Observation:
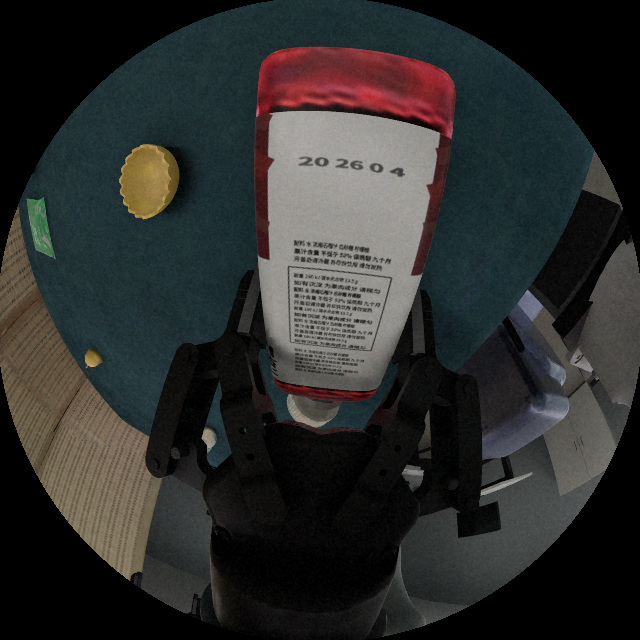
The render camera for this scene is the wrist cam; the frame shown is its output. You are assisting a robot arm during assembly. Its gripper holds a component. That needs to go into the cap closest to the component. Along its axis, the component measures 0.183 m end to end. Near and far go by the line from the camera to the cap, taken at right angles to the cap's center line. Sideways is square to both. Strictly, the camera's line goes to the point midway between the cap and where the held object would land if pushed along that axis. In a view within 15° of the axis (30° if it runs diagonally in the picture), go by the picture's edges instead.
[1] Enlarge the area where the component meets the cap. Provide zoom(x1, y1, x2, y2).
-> zoom(250, 260, 500, 510)
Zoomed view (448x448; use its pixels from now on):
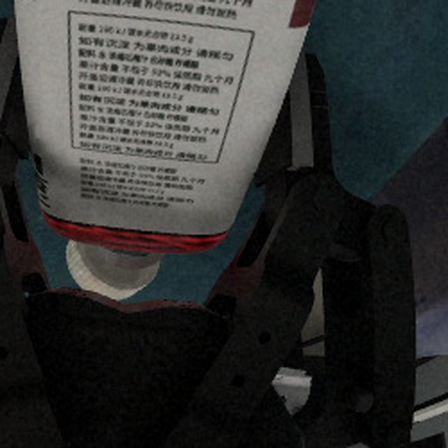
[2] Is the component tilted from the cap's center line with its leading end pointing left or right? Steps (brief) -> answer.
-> Leading end at x=131, y=235
50 mm back along its center line: x=142, y=151
If it were straight, that would be at x=198, y=165
The difference has a component of 49.5 px left
At about 3.02 px/mm, that's 49.5 / 3.02 = 16.4 mm
Its back end leans asin(16.4 / 50) = 19° that way, so its leading end points right
So: Right
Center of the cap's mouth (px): x=120, y=247
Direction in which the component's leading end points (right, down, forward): [-0.06, 0.78, 0.63]
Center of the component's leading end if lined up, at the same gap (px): x=131, y=236
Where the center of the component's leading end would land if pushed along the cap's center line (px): x=120, y=246
